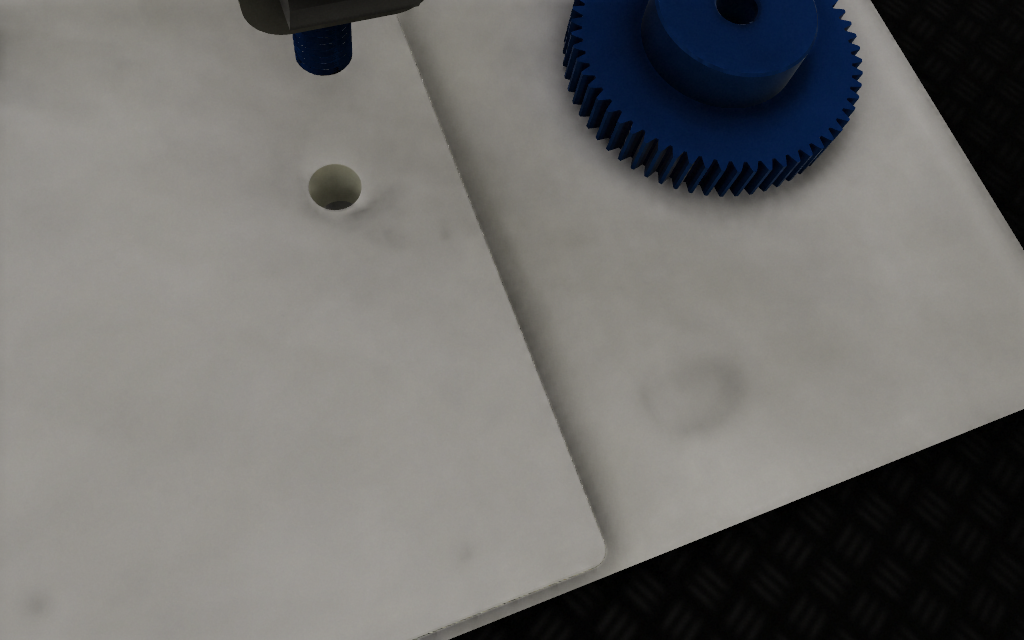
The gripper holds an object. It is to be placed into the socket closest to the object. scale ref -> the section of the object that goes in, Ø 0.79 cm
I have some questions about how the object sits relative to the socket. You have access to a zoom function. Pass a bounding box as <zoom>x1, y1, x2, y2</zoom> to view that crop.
<zoom>180, 0, 500, 320</zoom>
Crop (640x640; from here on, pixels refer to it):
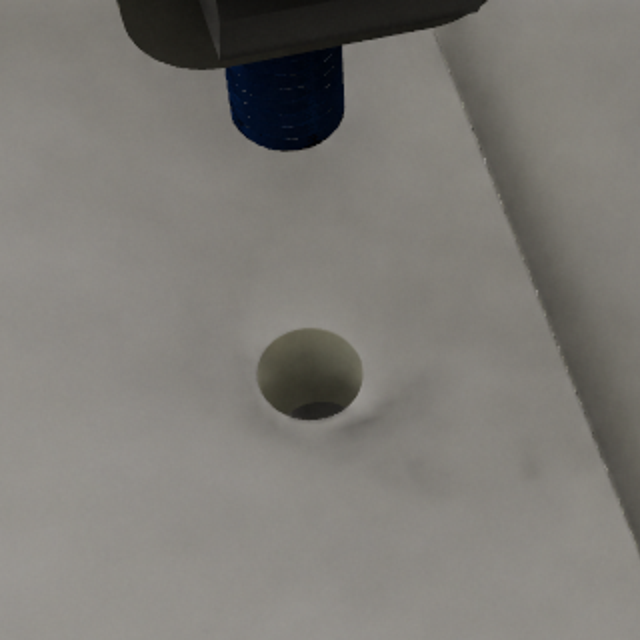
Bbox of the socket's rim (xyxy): [258, 328, 361, 418]
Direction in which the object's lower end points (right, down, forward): [-0.15, 0.37, 0.92]
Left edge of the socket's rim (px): (258, 379)
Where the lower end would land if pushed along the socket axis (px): (322, 342)
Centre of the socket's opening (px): (310, 372)
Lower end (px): (287, 107)

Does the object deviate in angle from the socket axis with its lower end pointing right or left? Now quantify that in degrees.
Left, 2°

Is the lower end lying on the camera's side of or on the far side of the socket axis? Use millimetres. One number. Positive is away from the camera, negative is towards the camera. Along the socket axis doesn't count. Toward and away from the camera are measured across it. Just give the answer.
2.9
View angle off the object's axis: 39°
